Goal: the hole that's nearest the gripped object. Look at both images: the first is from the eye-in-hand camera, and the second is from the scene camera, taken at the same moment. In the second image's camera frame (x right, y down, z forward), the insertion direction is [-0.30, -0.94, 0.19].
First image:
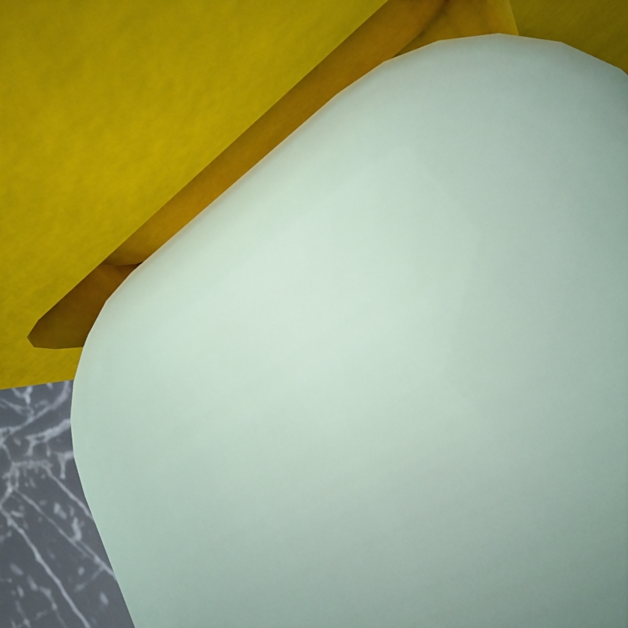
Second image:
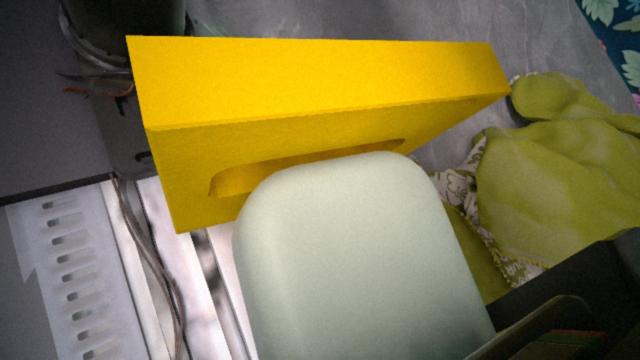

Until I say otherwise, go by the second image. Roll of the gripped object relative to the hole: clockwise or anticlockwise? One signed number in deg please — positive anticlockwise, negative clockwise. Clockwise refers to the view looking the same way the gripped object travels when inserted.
-0.3
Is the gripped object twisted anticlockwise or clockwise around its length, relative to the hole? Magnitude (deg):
clockwise, 0.3 degrees
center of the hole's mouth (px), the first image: (272, 210)
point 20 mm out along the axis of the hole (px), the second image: (324, 212)
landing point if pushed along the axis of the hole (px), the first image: (277, 194)
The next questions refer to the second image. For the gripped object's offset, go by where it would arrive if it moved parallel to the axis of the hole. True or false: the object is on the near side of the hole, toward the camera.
True
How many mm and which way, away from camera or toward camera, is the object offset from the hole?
2 mm toward the camera.
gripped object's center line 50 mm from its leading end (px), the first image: (460, 526)
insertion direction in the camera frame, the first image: [-0.47, -0.85, 0.23]
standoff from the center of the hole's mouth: 2 mm
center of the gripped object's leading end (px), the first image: (283, 206)
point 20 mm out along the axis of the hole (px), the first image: (333, 319)
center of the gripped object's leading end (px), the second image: (322, 169)
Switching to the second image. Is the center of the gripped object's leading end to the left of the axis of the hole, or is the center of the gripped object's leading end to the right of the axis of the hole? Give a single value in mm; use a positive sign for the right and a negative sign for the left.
4
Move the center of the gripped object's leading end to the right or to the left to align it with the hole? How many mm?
left, 4 mm
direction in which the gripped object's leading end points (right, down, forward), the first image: [-0.46, -0.85, 0.25]
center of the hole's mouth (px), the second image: (310, 168)
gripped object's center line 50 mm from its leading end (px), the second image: (361, 287)
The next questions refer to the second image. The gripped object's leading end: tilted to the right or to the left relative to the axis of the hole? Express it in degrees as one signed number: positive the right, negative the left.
-0.6
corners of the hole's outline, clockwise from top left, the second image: (213, 169), (414, 135), (365, 167), (206, 200)
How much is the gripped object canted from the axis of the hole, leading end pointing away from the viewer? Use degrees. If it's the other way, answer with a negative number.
1.4
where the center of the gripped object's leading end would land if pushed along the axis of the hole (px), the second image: (320, 164)
